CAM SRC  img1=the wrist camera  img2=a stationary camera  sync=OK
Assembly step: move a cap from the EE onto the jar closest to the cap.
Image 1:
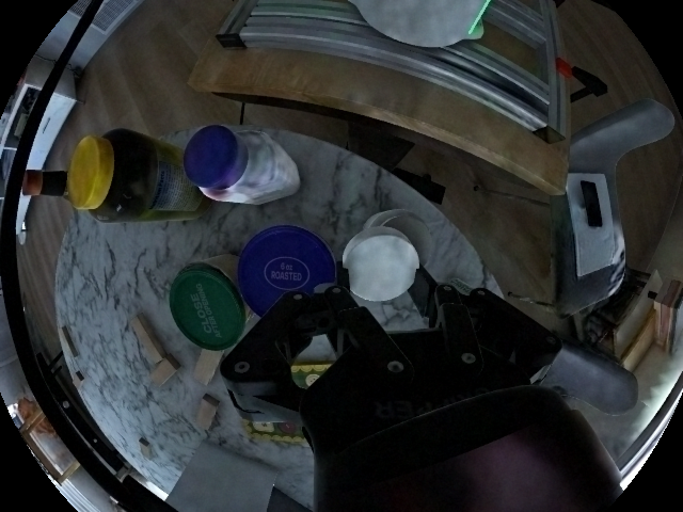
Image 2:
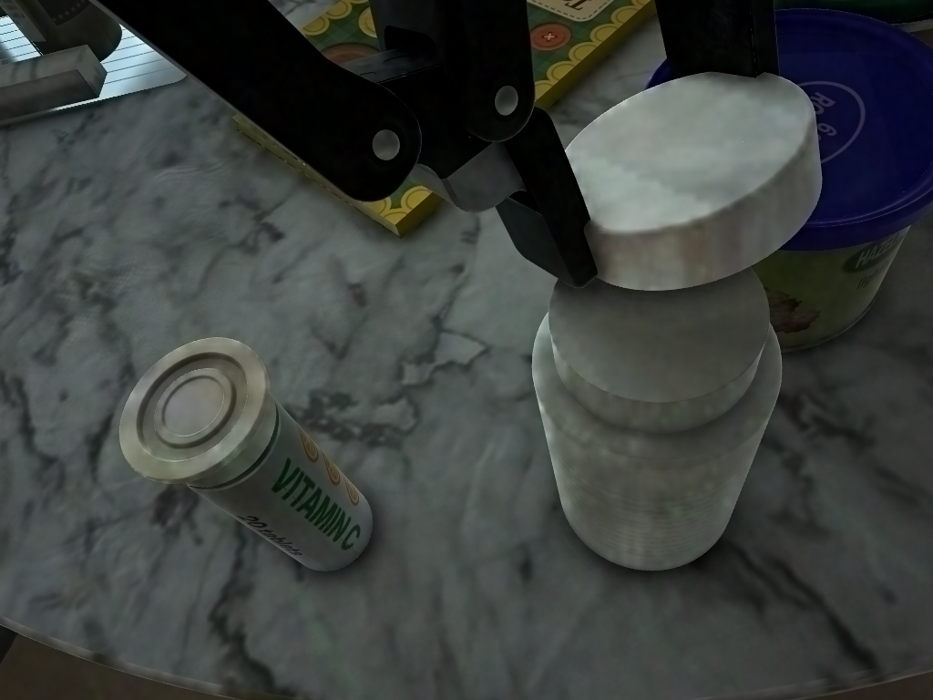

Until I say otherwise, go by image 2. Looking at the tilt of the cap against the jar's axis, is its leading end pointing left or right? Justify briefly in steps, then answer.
Leading end at [687, 203]
10 mm back along its center line: [676, 161]
If it were straight, that would be at [691, 164]
The difference has a component of 15.5 px left
At about 5.69 px/mm, that's 15.5 / 5.69 = 2.7 mm
Its tail end leans asin(2.7 / 10) = 16° that way, so its leading end points right
=> right
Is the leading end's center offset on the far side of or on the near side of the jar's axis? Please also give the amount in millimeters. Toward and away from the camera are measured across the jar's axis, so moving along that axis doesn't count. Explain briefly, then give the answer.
Image 2: leading end at [687, 203], jar at [654, 308]
Image 1: leading end at [378, 260], jar at [404, 245]
Let g be the gap along the axis, d the offset away from image 2's camera, and s the offset to the right in image 2
s ≈ 4.3 mm
In image 2 it looks 20.6 mm out along the axis: 0.58 g + 0.82 d - 0.02 s = 20.6
In image 1 it looks 15.8 mm across the axis (down is positive): 0.89 d - 0.47 s = 15.8
Solving: g = 7.4 mm, d = 20.0 mm
=> 20.0 mm to the far side
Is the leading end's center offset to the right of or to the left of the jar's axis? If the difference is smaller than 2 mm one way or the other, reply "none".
right
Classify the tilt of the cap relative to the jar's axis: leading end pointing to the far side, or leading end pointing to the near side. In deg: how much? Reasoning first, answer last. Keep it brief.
Leading end at [687, 203]
10 mm back along its center line: [676, 161]
If it were straight, that would be at [691, 164]
The difference has a component of 5.0 px to the far side
At about 3.88 px/mm, that's 5.0 / 3.88 = 1.3 mm
Its tail end leans asin(1.3 / 10) = 7° that way, so its leading end points to the near side
=> 7° to the near side
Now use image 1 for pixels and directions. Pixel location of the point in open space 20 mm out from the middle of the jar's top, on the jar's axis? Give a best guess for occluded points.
[411, 249]
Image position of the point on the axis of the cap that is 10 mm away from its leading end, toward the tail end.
[381, 267]
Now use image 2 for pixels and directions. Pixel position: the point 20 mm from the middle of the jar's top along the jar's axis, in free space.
[659, 238]
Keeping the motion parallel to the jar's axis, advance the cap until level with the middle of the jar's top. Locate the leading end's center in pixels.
[684, 229]
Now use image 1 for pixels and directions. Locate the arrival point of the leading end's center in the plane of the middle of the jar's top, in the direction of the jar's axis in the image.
[377, 258]
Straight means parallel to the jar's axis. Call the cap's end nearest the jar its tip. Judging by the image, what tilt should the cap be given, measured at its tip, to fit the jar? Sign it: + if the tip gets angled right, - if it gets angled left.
4°
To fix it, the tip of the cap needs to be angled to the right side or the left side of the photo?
It needs to be angled to the right side.
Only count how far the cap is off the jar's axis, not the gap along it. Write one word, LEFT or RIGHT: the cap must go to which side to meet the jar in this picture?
RIGHT
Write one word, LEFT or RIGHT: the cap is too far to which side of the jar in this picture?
LEFT
